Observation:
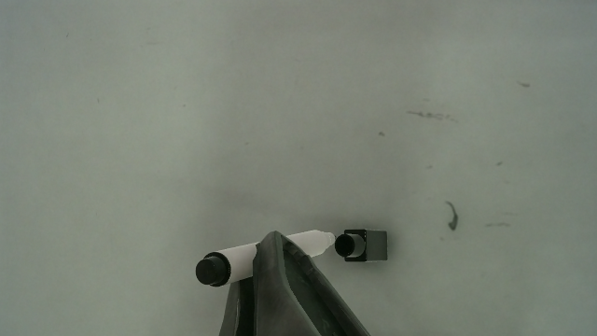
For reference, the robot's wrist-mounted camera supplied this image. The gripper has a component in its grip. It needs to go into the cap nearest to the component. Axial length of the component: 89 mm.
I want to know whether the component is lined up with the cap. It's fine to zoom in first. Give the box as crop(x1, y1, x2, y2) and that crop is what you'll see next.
crop(290, 170, 390, 270)
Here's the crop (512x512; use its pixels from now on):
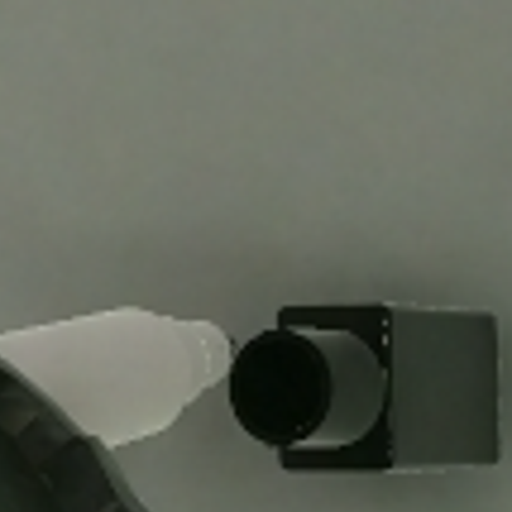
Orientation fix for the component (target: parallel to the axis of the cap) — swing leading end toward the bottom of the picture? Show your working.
Leading end at (227, 346)
20 mm back along its center line: (122, 374)
If it were straight, that would be at (99, 342)
The difference has a component of 32.0 px toward the bottom of the picture
At about 14.19 px/mm, that's 32.0 / 14.19 = 2.3 mm
Its back end leans asin(2.3 / 20) = 7° that way, so its leading end points toward the top of the picture
=> yes
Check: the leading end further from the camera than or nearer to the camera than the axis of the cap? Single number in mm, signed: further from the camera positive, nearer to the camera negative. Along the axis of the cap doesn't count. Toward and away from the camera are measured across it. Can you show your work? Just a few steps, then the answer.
Leading end at (227, 346), cap at (278, 387)
Gap along the axis ≈ 8.8 mm
Pushed straight in, it lands at (277, 348)
Its miss has a component of 1.5 px further from the camera
Scale that way ≈ 11.36 px/mm
Offset = 1.5 / 11.36 = 0.1 mm
=> 0.1
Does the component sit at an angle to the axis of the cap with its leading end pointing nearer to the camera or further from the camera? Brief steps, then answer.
Leading end at (227, 346)
20 mm back along its center line: (122, 374)
If it were straight, that would be at (99, 342)
The difference has a component of 22.5 px nearer to the camera
At about 12.29 px/mm, that's 22.5 / 12.29 = 1.8 mm
Its back end leans asin(1.8 / 20) = 5° that way, so its leading end points further from the camera
=> further
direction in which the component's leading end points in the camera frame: [0.43, 0.01, 0.90]
